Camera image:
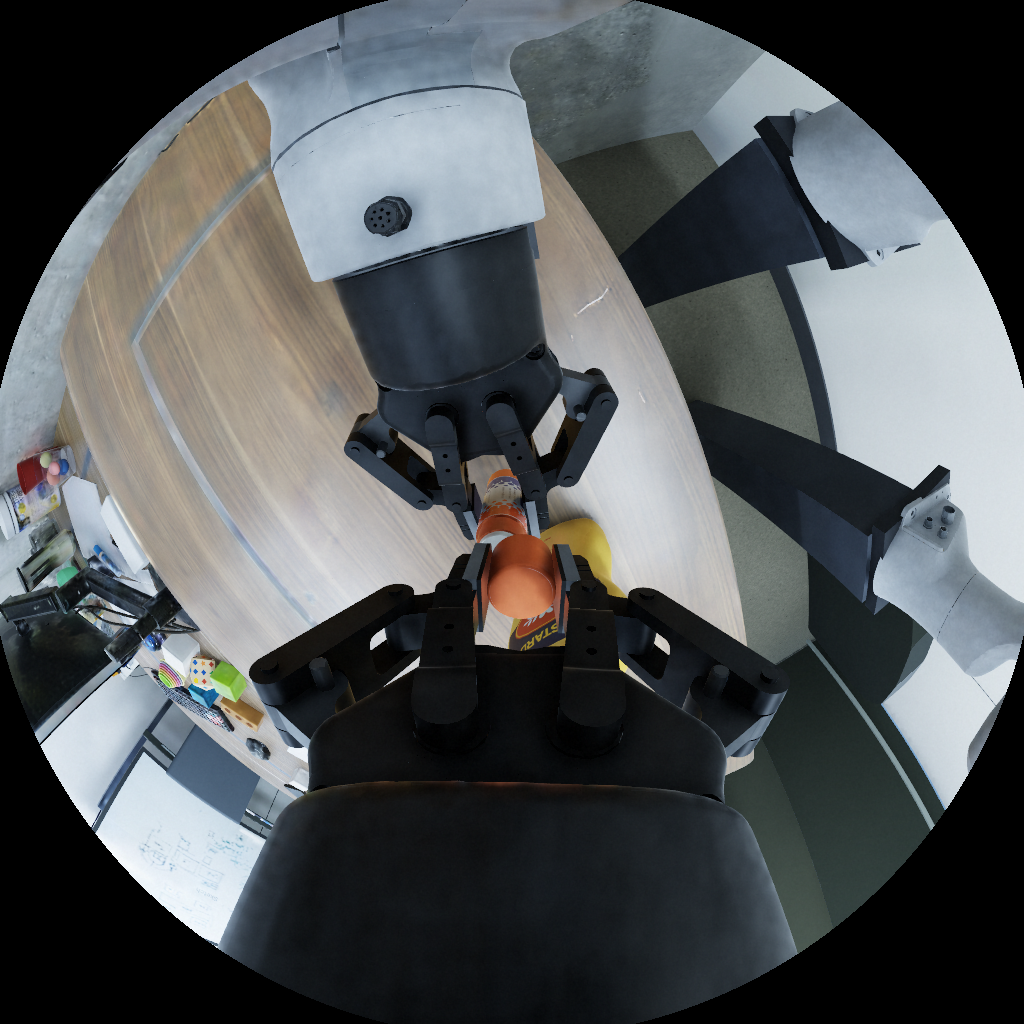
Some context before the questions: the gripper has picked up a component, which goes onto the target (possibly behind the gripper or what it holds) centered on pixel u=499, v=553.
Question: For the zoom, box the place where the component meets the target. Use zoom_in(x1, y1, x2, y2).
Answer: zoom_in(440, 480, 580, 620)
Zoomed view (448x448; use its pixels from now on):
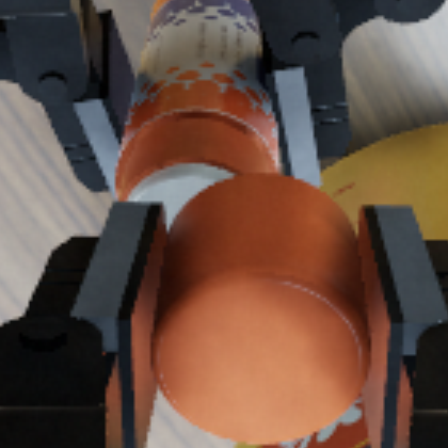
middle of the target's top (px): (191, 236)
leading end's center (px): (261, 259)
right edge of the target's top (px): (266, 240)
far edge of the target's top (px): (189, 298)
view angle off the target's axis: 30.9°
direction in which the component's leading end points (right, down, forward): [0.03, -0.41, 0.91]
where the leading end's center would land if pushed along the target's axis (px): (261, 205)
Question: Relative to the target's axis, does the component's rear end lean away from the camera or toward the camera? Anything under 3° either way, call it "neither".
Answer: neither
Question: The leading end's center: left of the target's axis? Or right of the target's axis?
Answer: right
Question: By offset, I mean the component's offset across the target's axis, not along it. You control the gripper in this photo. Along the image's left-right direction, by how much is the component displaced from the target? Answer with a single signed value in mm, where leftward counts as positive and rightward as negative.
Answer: -10.3 mm
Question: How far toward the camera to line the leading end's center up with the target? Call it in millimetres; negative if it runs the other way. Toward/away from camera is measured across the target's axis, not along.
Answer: -6.2
